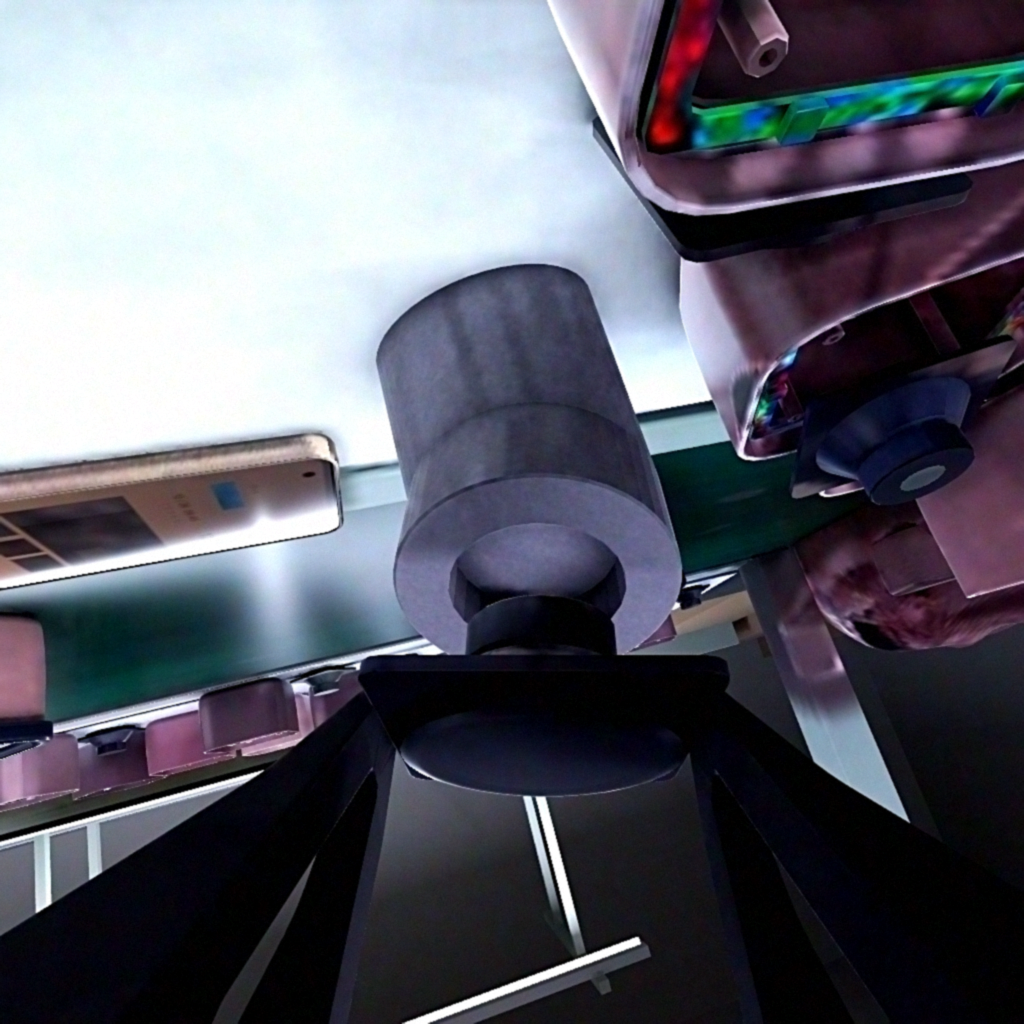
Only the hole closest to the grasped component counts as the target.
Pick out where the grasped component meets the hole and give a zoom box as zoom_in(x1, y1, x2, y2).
zoom_in(320, 250, 950, 880)
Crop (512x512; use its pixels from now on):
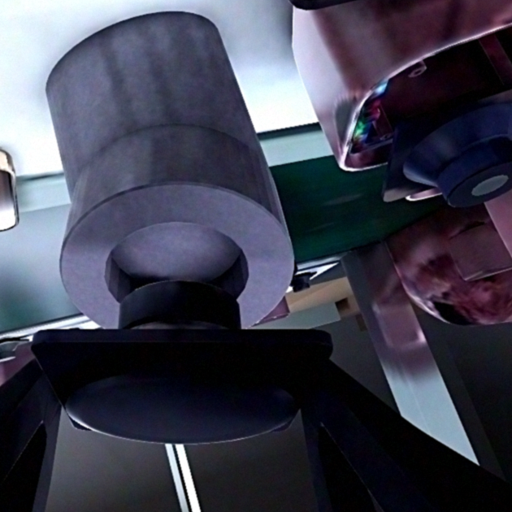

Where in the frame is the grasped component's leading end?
(179, 309)

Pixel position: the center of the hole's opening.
(176, 276)

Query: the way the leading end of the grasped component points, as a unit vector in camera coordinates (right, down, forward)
[0.02, -0.79, 0.62]

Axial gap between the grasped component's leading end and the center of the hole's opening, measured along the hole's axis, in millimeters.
30.1 mm

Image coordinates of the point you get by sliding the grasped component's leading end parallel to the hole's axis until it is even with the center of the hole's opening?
(176, 224)

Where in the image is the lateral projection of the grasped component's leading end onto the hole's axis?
(178, 361)

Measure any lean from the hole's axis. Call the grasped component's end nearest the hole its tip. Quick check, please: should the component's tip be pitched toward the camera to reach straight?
No

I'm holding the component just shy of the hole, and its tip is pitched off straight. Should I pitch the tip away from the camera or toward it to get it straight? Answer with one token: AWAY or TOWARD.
AWAY

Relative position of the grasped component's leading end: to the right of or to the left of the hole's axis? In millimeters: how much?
right, 0.5 mm

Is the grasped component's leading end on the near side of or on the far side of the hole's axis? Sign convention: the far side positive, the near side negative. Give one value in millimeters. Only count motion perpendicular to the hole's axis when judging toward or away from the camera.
-21.0

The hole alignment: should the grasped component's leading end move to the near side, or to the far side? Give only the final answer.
far side
